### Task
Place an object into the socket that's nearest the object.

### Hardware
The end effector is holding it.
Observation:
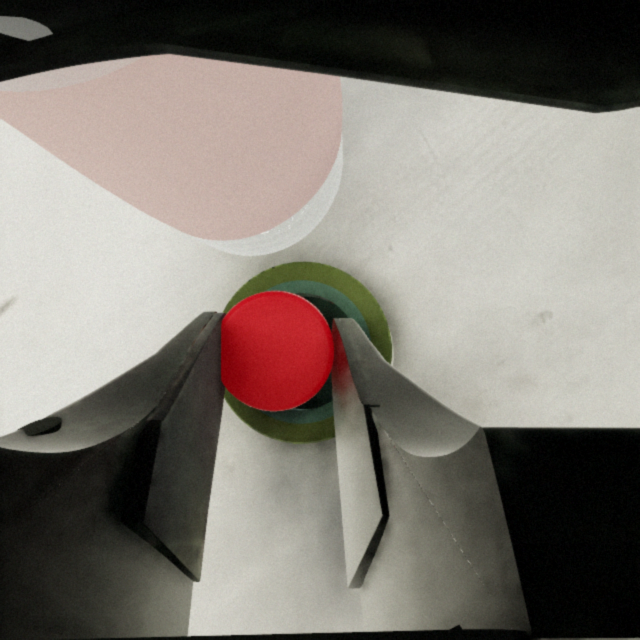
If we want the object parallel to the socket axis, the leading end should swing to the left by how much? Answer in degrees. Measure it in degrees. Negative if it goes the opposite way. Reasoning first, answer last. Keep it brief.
Leading end at (275, 348)
10 mm back along its center line: (274, 351)
If it were straight, that would be at (267, 345)
The difference has a component of 6.8 px to the right
At about 3.81 px/mm, that's 6.8 / 3.81 = 1.8 mm
Its tail end leans asin(1.8 / 10) = 10° that way, so its leading end points to the left
=> -10
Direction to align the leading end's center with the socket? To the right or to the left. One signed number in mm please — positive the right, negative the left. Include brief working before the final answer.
Leading end at (275, 348), socket at (299, 351)
Gap along the axis ≈ 12.4 mm
Pushed straight in, it lands at (285, 350)
Its miss has a component of 14.5 px to the left
Scale that way ≈ 3.33 px/mm
Offset = 14.5 / 3.33 = 4.4 mm
=> 4.4
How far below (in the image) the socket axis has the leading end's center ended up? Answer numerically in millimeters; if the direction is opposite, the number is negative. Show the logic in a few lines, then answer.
Leading end at (275, 348), socket at (299, 351)
Gap along the axis ≈ 12.4 mm
Pushed straight in, it lands at (285, 350)
Its miss has a component of 0.5 px toward the top of the picture
Scale that way ≈ 3.39 px/mm
Offset = 0.5 / 3.39 = 0.1 mm
=> -0.1
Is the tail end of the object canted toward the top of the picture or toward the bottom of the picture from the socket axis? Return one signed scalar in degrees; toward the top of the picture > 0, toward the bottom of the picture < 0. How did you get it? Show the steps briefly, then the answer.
Leading end at (275, 348)
10 mm back along its center line: (274, 351)
If it were straight, that would be at (267, 345)
The difference has a component of 5.7 px toward the bottom of the picture
At about 3.9 px/mm, that's 5.7 / 3.9 = 1.5 mm
Its tail end leans asin(1.5 / 10) = 9° that way, so its leading end points toward the top of the picture
=> -9
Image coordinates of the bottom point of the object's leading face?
(275, 405)
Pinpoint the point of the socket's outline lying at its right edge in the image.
(358, 350)
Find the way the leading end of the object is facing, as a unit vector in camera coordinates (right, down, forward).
[-0.03, -0.04, 1.00]
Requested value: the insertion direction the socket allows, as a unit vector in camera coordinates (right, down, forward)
[0.15, 0.11, 0.98]
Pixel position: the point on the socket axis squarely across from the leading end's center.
(291, 348)
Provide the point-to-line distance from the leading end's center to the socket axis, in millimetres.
4.4 mm
